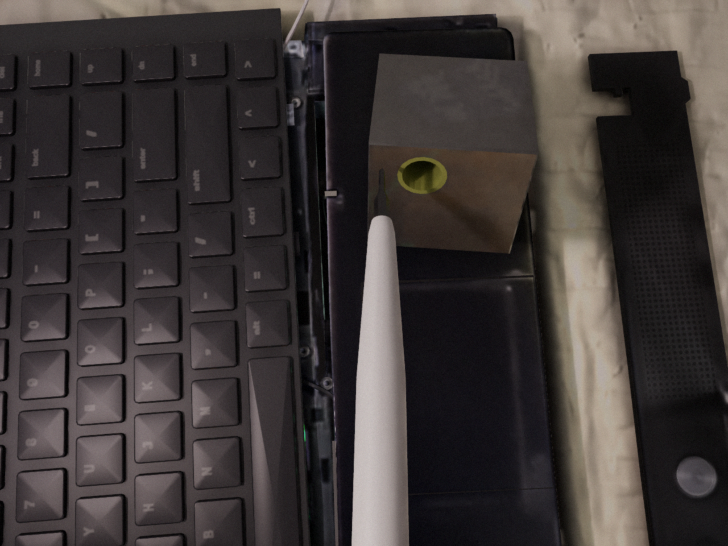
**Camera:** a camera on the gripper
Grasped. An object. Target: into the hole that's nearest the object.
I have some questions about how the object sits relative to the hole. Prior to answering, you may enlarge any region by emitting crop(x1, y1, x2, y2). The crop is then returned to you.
crop(270, 90, 480, 300)
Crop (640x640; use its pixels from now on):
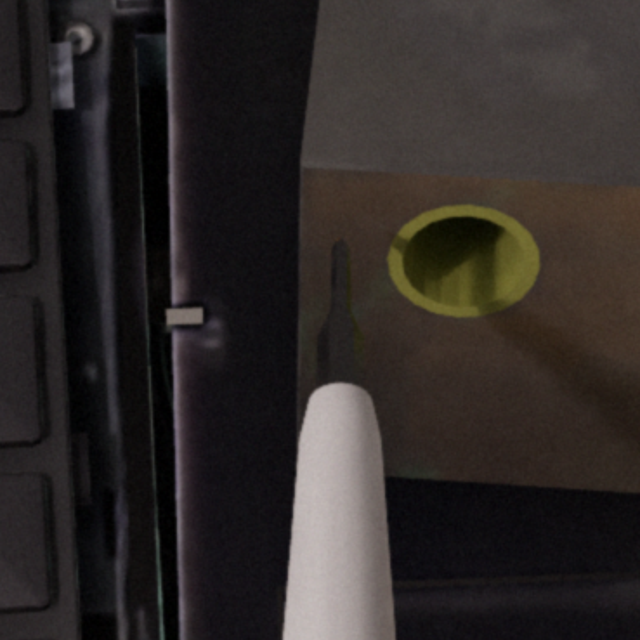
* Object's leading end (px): (341, 235)
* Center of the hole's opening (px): (463, 262)
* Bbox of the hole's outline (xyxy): [401, 216, 525, 307]
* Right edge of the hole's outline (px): (525, 266)
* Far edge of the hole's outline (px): (459, 307)
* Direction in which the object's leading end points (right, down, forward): [0.02, -0.81, 0.58]
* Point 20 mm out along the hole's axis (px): (456, 425)
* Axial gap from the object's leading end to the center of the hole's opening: 4 mm
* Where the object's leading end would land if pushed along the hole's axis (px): (344, 203)

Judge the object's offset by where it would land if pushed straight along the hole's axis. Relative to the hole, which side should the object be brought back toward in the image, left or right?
Right

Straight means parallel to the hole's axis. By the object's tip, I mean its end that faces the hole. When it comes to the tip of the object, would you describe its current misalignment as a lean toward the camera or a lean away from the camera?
Toward

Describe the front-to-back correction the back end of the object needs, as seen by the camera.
Leaning toward the camera

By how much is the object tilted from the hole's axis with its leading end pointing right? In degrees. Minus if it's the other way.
-4

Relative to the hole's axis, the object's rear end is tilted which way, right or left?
Right

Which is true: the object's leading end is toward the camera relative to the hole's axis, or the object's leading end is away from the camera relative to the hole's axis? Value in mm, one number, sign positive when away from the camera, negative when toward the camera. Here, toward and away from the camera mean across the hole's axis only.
-6

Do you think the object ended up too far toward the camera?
Yes
